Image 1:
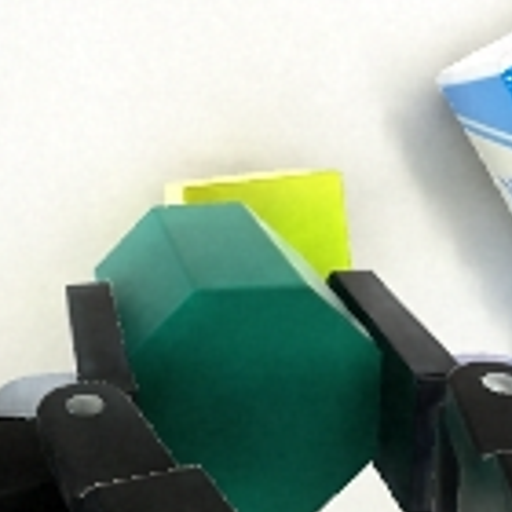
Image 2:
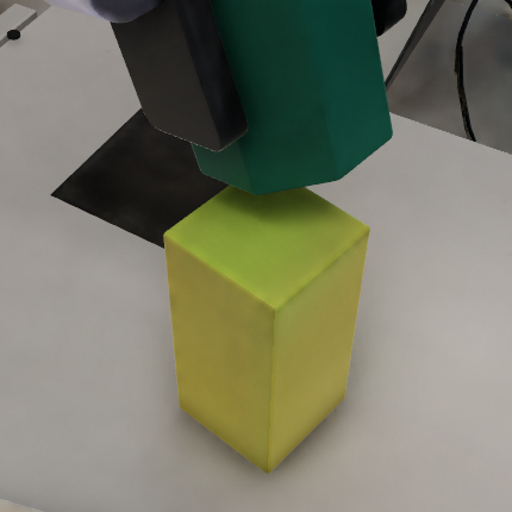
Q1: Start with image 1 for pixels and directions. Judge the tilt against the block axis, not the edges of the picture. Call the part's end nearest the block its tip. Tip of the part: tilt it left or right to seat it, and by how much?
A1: Right by 6°
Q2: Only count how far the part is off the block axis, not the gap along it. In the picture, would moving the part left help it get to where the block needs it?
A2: No
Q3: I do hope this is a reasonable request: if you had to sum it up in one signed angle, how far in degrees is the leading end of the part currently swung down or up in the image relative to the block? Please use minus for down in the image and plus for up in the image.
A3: +15°
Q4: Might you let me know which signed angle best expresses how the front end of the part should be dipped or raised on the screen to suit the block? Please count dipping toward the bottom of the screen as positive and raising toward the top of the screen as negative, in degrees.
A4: +15°
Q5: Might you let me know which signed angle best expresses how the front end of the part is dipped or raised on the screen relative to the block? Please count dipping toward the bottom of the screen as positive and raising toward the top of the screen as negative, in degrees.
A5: -15°
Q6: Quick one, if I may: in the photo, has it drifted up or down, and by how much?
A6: Down, 8 mm
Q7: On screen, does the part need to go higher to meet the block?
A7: Yes
